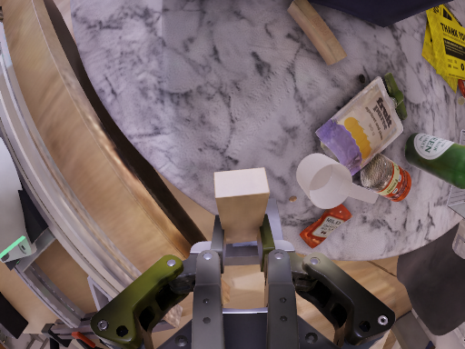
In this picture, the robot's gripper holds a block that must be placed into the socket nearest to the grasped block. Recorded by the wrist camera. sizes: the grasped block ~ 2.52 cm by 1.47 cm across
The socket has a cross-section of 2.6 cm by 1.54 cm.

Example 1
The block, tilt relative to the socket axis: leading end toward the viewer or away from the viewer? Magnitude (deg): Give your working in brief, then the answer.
If it were straight, the block would be seen about 31° from end-on
It's seen about 19° from end-on
Its tail end leans 31 - 19 = 12° toward the viewer, so its leading end points away from the viewer
Answer: 12° away
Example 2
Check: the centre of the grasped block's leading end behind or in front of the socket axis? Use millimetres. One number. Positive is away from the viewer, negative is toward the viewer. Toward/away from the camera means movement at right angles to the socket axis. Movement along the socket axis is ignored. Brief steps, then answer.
Leading end at (241, 233), socket at (247, 237)
Gap along the axis ≈ 9.9 mm
Pushed straight in, it lands at (241, 239)
Its miss has a component of 2.0 px toward the viewer
Scale that way ≈ 1.05 px/mm
Offset = 2.0 / 1.05 = 1.9 mm
Answer: -1.9
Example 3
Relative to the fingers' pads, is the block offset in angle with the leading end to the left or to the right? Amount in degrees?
1° right
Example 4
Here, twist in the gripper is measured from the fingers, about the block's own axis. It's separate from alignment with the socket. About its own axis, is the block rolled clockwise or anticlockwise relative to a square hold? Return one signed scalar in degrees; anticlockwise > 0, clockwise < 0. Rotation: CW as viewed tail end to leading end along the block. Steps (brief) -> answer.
Across its leading end, its midline runs from (224, 235) to (257, 231)
Square in the fingers, that would run from (224, 233) to (257, 233)
So it's rolled about 5° anticlockwise
Answer: 5
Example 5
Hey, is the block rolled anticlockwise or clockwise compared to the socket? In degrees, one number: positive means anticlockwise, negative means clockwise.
4
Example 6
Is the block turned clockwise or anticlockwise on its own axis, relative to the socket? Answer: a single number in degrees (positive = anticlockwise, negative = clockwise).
4
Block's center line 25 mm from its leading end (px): (241, 222)
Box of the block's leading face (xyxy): [224, 223, 258, 244]
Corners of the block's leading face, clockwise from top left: (224, 226), (255, 223), (258, 240), (225, 244)
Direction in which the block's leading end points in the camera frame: [0.04, 0.57, 0.82]
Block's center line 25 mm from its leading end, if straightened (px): (240, 215)
